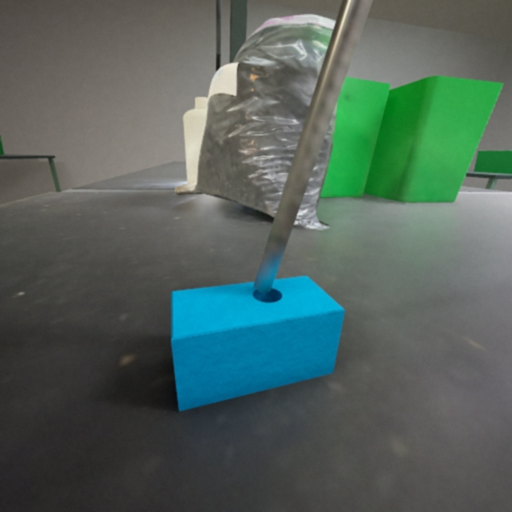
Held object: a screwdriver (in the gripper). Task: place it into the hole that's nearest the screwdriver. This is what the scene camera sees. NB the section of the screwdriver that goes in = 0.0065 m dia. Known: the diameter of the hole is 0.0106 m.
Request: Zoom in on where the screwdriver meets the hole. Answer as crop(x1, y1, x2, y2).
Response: crop(210, 210, 320, 320)
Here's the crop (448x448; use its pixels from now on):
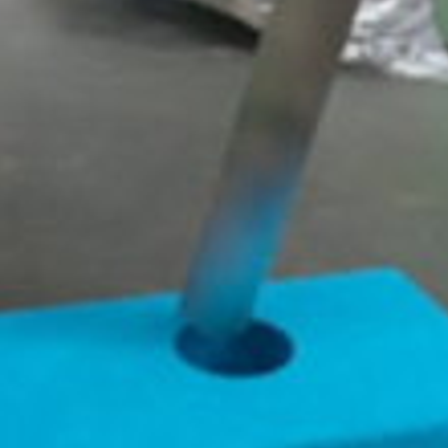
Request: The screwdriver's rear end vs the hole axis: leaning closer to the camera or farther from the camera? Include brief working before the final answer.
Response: If it were straight, the screwdriver would be seen about 61° from end-on
It's seen about 58° from end-on
Its rear end leans 61 - 58 = 3° closer to the camera, so its bottom points farther from the camera
=> Closer
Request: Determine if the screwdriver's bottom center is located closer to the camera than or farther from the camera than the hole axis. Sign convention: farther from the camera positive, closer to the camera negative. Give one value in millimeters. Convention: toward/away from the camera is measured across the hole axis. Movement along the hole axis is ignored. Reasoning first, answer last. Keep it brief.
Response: Bottom at (211,319), hole at (233,345)
Gap along the axis ≈ 0.8 mm
Pushed straight in, it lands at (210,326)
Its miss has a component of 17.1 px farther from the camera
Scale that way ≈ 5.62 px/mm
Offset = 17.1 / 5.62 = 3.0 mm
=> 3.0
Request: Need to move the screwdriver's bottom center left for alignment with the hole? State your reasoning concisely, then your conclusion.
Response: Bottom at (211,319), hole at (233,345)
Gap along the axis ≈ 0.8 mm
Pushed straight in, it lands at (210,326)
Its miss has a component of 23.9 px left
Scale that way ≈ 11.25 px/mm
Offset = 23.9 / 11.25 = 2.1 mm
=> No
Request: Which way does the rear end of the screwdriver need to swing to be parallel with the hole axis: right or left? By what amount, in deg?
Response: 13 deg left
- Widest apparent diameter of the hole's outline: 122 px
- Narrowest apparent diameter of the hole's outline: 62 px
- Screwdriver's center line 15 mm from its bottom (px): (259,174)
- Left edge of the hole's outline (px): (172,341)
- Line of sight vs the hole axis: 60 deg
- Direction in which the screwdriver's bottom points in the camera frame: [-0.26, 0.86, 0.43]
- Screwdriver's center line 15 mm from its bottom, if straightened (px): (218,162)
